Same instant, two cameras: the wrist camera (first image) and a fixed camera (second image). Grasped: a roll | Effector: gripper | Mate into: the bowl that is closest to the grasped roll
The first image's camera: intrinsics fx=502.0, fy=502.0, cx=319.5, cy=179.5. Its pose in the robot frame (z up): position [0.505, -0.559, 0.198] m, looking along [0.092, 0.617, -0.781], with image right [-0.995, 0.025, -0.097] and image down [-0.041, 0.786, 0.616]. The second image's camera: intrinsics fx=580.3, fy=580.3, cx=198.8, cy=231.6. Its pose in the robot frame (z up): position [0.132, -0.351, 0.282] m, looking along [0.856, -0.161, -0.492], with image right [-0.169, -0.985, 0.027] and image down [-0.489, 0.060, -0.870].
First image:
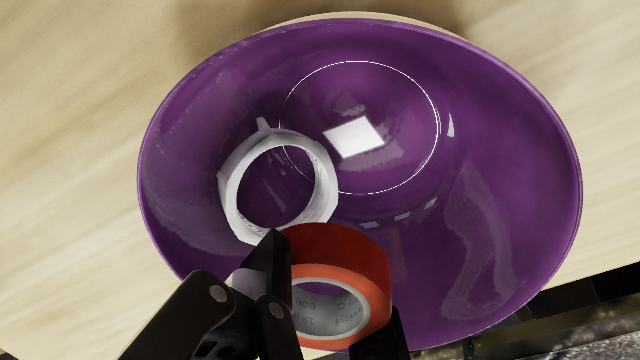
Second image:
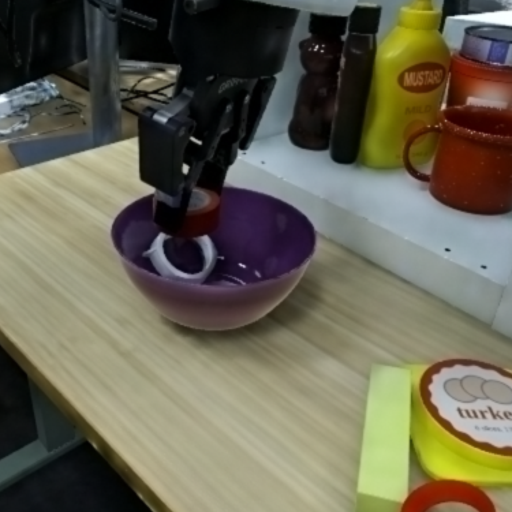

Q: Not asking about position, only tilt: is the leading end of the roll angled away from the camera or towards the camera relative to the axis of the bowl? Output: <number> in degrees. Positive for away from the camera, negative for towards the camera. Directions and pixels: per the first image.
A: -1
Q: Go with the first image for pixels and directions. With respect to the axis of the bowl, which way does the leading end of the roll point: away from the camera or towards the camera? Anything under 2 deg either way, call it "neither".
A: neither
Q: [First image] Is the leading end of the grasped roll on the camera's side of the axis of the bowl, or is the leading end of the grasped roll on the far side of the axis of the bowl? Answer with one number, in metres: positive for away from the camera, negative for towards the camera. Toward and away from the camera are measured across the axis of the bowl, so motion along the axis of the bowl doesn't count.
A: 0.0200
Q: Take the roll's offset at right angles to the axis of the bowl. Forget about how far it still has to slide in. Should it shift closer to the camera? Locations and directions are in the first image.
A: Yes
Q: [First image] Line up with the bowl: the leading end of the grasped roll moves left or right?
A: right
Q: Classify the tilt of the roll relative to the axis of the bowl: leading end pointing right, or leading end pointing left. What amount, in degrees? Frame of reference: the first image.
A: 0 deg
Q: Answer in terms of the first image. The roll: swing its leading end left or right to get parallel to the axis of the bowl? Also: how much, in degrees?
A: 0 deg
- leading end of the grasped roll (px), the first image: (323, 268)
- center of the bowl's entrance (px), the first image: (350, 230)
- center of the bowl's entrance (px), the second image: (213, 228)
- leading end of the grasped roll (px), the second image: (186, 221)
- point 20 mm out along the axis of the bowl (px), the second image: (214, 204)
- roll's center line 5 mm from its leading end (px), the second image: (186, 215)
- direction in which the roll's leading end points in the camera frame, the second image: [-0.01, 0.87, 0.50]
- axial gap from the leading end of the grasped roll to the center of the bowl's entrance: 0.0017 m
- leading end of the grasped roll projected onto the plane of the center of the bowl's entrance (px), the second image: (186, 223)
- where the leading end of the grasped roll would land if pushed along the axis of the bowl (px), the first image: (323, 265)
